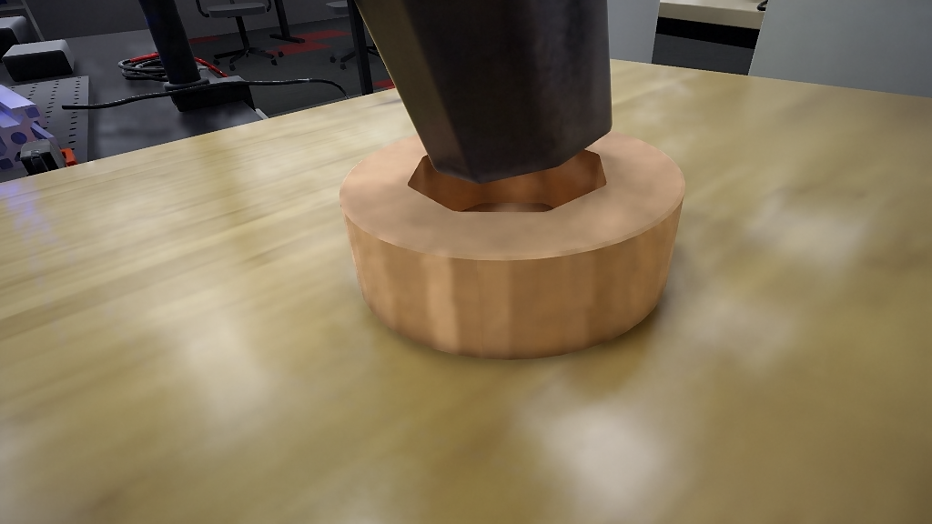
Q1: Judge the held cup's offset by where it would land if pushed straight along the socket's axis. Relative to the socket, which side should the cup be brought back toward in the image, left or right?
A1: Left
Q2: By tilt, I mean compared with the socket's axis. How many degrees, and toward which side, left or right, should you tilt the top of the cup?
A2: 13 degrees, right
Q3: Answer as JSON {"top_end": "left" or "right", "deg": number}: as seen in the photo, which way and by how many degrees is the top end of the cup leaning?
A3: {"top_end": "left", "deg": 13}
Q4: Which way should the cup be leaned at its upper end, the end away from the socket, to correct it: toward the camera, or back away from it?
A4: Back away from it
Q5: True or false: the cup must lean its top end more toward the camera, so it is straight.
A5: False
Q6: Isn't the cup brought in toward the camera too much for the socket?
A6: No
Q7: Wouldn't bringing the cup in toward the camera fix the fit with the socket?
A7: Yes
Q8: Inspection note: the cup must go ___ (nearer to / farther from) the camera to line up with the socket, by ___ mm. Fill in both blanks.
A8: Nearer to, 2.9 mm
